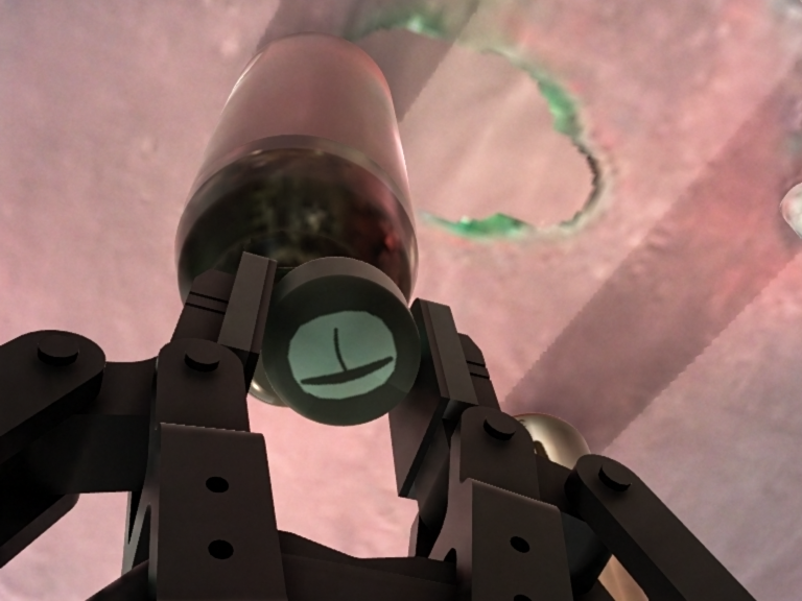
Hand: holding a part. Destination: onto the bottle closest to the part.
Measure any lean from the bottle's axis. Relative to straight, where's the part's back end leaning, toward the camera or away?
It's leaning toward the camera.
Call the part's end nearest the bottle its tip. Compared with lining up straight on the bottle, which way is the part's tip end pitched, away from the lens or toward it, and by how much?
Away from the lens, 11°
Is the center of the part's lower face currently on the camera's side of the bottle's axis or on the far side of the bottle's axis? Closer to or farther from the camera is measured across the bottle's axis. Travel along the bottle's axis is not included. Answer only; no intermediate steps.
Camera's side
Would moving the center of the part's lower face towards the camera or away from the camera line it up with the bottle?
Away
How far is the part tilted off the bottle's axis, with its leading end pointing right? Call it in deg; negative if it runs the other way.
-3
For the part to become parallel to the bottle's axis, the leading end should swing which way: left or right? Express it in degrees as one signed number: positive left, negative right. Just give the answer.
-3
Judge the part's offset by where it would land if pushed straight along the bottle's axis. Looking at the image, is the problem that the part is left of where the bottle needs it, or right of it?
It's right of it.
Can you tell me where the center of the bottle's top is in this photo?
[286, 369]
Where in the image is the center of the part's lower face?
[337, 327]
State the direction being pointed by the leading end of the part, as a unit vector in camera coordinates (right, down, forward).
[-0.13, -0.31, 0.94]
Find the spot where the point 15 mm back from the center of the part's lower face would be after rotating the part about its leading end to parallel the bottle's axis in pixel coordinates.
[335, 369]
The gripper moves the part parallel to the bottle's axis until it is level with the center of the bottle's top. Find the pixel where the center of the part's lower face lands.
[337, 311]
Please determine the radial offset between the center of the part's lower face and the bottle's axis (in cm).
1.76 cm
